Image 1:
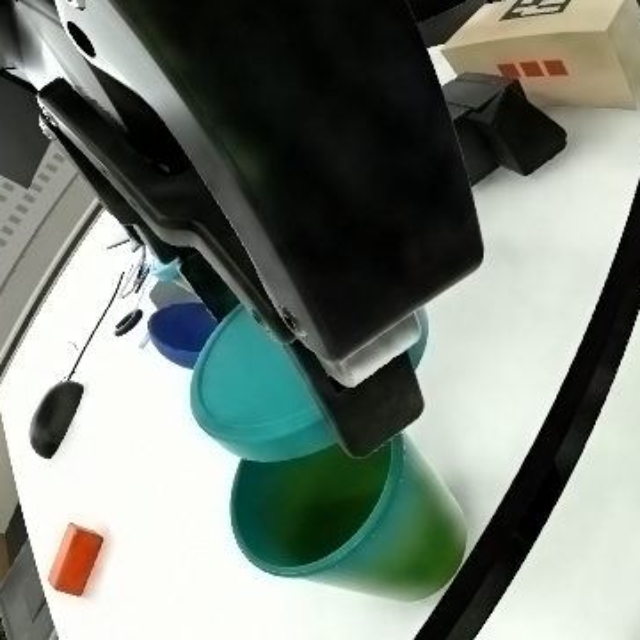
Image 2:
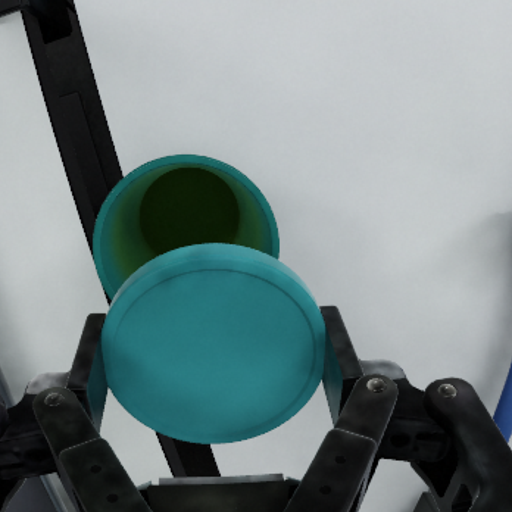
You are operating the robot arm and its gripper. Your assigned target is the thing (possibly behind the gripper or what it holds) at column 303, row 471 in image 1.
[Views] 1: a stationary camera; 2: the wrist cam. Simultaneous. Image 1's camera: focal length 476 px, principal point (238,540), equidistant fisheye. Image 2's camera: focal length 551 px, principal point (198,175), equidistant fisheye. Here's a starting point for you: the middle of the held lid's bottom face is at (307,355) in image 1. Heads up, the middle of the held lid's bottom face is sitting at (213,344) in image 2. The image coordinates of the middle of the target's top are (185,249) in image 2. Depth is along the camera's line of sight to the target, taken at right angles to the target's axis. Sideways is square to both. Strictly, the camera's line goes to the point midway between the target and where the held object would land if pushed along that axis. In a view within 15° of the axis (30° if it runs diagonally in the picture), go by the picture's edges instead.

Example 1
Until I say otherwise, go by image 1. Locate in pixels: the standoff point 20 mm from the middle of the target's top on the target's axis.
(259,443)
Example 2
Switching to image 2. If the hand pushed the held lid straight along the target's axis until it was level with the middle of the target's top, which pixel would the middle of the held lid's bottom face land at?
(212,323)
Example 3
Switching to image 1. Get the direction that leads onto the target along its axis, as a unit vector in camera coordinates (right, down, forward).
[0.71, 0.29, 0.64]
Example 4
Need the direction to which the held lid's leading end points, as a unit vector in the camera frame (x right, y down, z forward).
[0.58, 0.40, 0.71]
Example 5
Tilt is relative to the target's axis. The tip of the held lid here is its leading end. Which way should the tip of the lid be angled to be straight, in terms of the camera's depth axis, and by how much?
Toward the camera, 2°
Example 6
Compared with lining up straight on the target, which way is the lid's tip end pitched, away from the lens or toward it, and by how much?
Away from the lens, 2°
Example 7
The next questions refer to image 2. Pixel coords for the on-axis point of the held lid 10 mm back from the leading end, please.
(214,361)
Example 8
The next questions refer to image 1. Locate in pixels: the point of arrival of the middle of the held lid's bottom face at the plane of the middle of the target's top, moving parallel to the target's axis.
(348,391)
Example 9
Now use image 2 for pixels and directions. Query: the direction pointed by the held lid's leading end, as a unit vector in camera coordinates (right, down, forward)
[0.01, -0.25, 0.97]
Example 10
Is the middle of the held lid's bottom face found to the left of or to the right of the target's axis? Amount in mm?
Right, 9.7 mm
